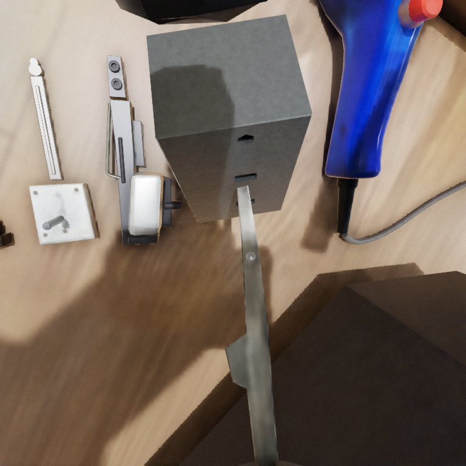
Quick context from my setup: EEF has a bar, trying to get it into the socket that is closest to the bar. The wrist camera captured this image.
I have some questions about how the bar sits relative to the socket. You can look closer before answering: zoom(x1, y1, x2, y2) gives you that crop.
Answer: zoom(200, 150, 300, 250)
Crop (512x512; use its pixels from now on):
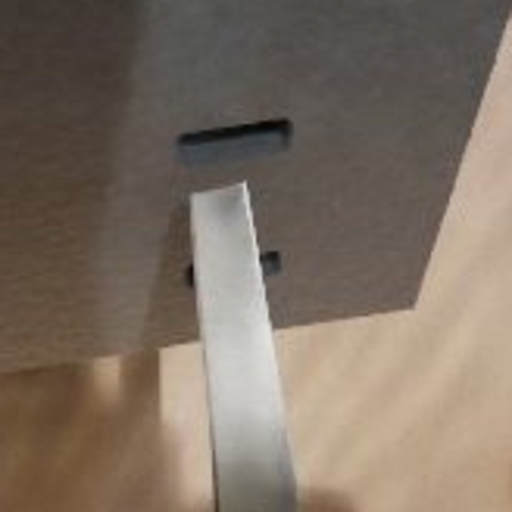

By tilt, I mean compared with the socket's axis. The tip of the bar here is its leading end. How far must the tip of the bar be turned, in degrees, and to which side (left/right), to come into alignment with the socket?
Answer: 4 degrees, left

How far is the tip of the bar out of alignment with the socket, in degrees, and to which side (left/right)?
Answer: 4 degrees, right

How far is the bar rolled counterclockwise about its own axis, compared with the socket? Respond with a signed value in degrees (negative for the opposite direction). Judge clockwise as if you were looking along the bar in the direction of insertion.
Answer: 2

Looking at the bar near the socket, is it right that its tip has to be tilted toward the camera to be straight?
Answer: Yes

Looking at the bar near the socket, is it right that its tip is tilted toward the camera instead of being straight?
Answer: No
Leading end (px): (217, 189)
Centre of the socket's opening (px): (233, 143)
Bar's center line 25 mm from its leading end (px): (244, 461)
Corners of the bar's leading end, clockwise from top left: (188, 185), (246, 179), (247, 194), (190, 200)
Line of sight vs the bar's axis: 58 degrees

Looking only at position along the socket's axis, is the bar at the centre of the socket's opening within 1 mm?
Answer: No
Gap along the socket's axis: 3.9 mm
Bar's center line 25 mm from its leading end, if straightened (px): (267, 470)
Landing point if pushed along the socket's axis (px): (210, 149)
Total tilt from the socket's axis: 8 degrees
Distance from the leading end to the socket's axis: 2.0 mm
